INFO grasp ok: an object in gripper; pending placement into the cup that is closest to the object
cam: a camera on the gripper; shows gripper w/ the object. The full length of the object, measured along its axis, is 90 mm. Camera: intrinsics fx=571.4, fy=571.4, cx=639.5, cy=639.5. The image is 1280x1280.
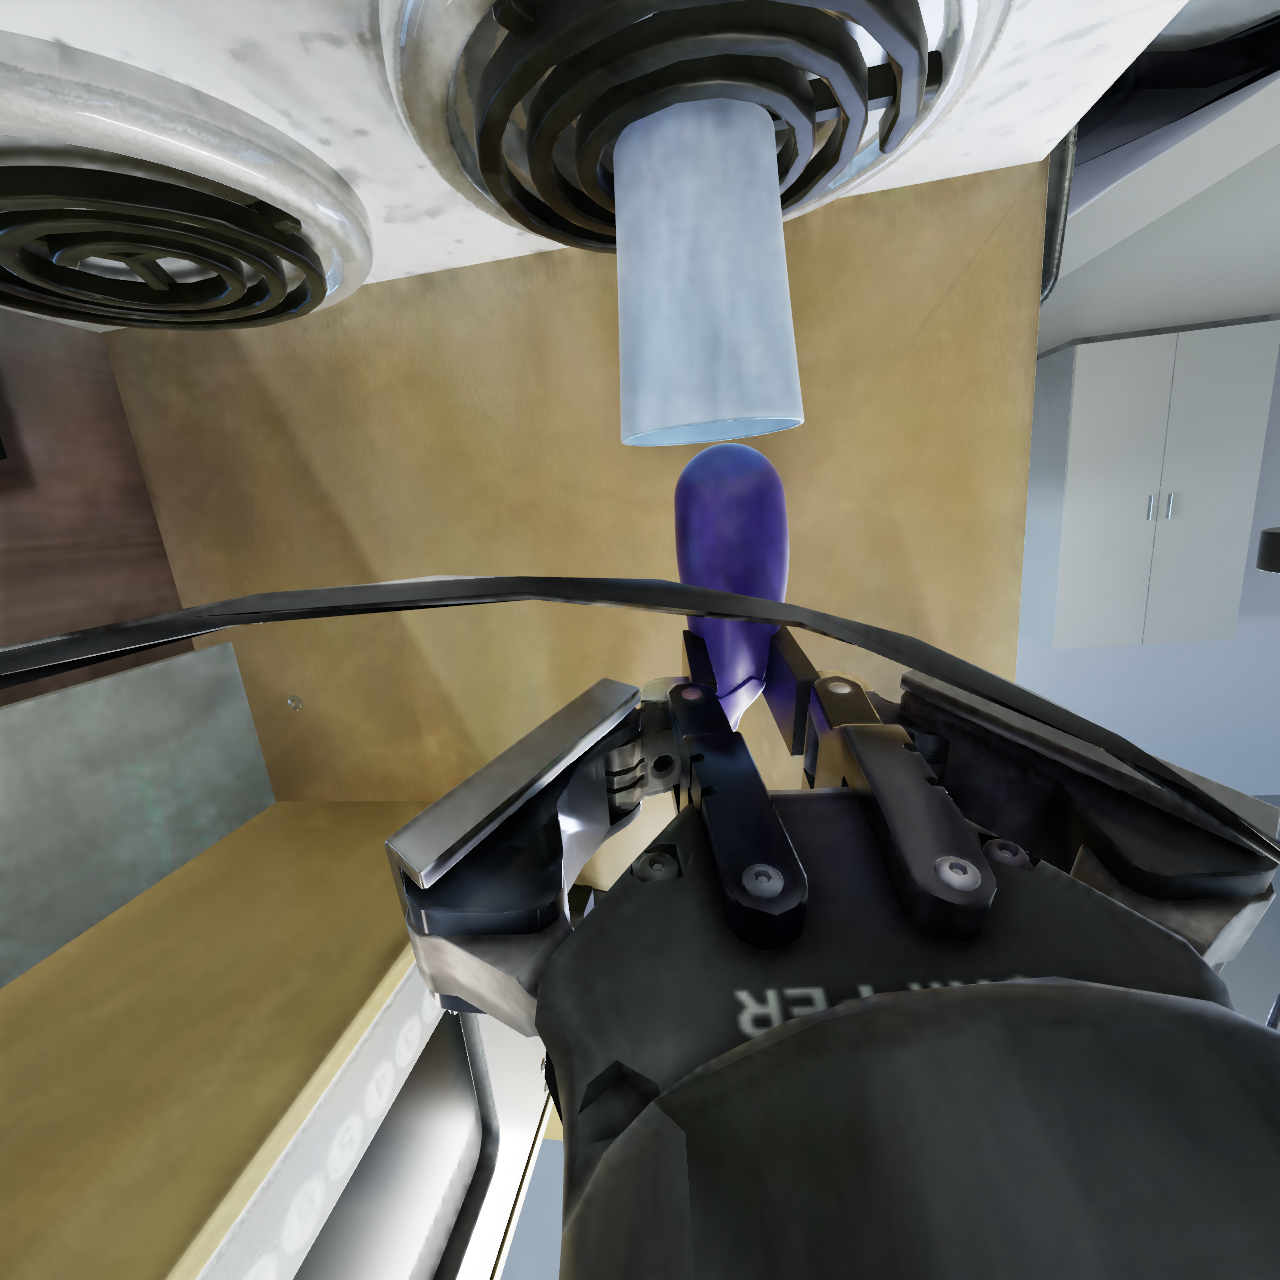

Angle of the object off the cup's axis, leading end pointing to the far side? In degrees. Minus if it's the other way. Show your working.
Leading end at (724, 443)
50 mm back along its center line: (733, 621)
If it were straight, that would be at (734, 624)
The difference has a component of 2.9 px to the far side
At about 0.75 px/mm, that's 2.9 / 0.75 = 3.9 mm
Its back end leans asin(3.9 / 50) = 4° that way, so its leading end points to the near side
Answer: -4
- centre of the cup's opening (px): (710, 433)
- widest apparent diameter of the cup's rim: 176 px
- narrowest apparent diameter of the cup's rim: 18 px
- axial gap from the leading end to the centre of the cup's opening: 2.9 mm
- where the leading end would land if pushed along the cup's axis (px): (723, 431)
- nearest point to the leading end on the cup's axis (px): (711, 444)
